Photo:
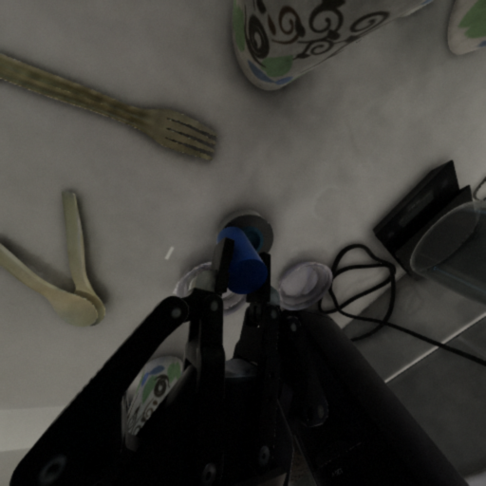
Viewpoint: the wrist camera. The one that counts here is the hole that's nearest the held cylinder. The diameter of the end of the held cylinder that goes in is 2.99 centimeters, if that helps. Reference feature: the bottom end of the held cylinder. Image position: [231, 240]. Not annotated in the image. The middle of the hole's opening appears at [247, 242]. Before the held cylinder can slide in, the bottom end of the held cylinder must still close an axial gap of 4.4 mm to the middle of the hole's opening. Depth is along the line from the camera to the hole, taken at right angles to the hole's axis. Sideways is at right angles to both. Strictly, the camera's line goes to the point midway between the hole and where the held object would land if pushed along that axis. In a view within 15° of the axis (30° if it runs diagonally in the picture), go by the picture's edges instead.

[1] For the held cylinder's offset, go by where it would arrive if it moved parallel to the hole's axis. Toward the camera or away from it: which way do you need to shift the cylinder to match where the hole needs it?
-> Away
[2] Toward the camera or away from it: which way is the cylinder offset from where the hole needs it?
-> Toward
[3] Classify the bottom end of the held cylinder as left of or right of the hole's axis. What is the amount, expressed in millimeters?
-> Left, 14 mm
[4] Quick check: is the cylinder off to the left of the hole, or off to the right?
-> It's off to the left.
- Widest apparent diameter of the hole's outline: 28 px
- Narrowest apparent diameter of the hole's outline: 24 px
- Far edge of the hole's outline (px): [251, 253]
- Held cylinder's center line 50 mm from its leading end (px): [243, 269]
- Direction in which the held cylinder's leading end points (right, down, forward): [-0.25, -0.43, 0.87]
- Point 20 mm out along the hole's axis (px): [252, 252]
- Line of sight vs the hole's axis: 31°
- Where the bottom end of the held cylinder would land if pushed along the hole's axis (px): [230, 238]
